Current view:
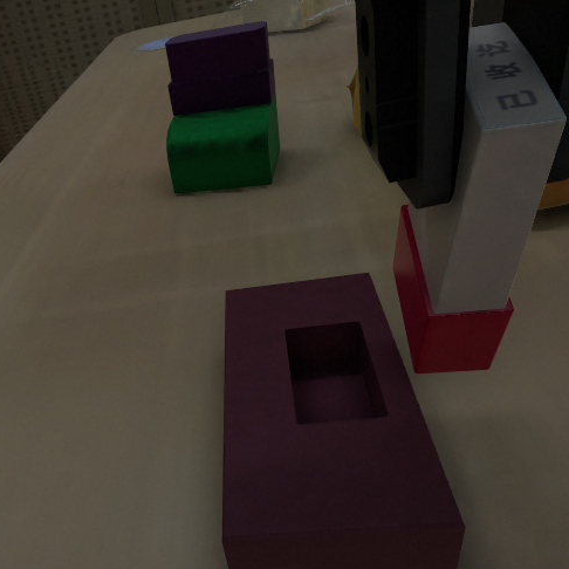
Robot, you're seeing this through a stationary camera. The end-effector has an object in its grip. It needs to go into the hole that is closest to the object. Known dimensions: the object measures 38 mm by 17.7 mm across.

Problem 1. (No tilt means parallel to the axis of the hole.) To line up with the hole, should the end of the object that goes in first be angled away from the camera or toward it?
toward
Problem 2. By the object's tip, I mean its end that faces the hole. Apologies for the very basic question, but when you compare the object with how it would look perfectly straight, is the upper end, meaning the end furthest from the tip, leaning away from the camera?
No
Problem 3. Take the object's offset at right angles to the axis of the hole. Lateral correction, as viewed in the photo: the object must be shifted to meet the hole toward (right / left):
Left
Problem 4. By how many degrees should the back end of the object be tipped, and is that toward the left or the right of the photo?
3°, toward the left.
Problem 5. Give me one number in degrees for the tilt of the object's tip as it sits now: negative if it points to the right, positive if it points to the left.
+3°
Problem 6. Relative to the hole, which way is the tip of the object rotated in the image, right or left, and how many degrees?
Left, 3 degrees
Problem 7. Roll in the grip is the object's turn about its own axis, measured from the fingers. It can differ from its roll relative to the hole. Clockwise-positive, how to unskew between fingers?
-6°
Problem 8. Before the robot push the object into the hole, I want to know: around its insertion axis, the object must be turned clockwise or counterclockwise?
Counterclockwise
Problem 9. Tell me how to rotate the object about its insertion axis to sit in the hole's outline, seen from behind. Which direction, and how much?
Counterclockwise, 3 degrees
